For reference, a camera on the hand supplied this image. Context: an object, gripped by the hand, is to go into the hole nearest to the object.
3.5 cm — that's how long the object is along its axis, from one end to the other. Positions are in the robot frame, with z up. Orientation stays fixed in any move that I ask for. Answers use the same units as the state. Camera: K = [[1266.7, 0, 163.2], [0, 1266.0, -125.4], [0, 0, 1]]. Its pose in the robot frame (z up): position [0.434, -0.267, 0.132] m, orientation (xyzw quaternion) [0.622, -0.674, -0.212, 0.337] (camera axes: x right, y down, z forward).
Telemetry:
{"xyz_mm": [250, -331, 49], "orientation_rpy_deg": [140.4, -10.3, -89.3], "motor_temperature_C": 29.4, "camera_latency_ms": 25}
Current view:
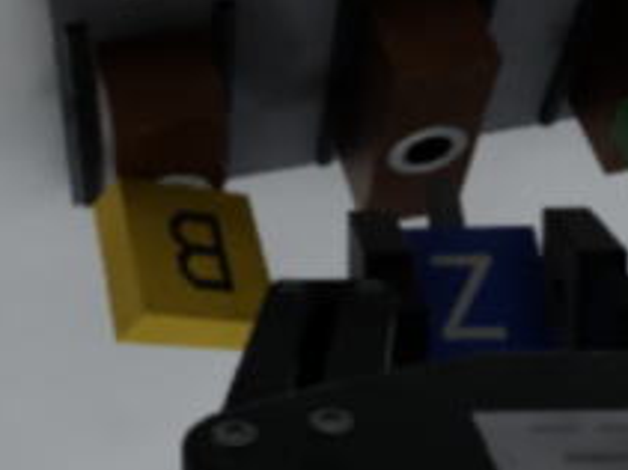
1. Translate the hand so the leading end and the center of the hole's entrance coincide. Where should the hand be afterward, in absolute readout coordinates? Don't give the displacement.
[252, -331, 44]
